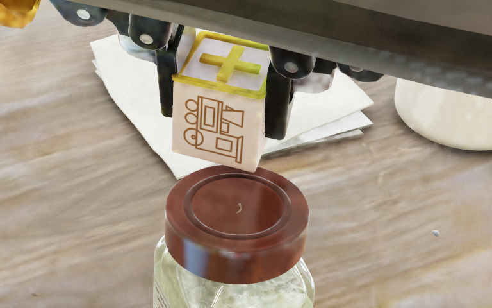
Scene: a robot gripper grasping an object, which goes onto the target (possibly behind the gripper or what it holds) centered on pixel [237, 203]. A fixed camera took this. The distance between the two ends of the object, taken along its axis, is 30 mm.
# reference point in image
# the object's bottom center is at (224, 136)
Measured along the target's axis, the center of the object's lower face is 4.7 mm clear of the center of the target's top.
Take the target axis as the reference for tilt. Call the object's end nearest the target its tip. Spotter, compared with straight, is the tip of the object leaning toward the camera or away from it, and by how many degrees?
Away from the camera, 5.4°
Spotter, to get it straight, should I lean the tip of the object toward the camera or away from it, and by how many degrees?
Toward the camera, 5.4°
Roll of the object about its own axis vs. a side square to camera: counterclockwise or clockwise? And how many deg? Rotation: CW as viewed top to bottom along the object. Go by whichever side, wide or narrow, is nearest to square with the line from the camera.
Clockwise, 11.8°
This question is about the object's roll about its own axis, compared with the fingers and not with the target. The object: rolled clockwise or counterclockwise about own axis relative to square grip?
Clockwise
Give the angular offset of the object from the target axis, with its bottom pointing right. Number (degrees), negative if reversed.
-1.5
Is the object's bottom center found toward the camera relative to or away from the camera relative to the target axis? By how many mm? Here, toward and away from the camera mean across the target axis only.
Away, 29.7 mm
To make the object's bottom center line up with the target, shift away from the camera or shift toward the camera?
Toward
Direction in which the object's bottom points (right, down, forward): [-0.09, 0.77, 0.64]
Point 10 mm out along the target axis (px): (239, 177)
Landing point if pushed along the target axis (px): (223, 148)
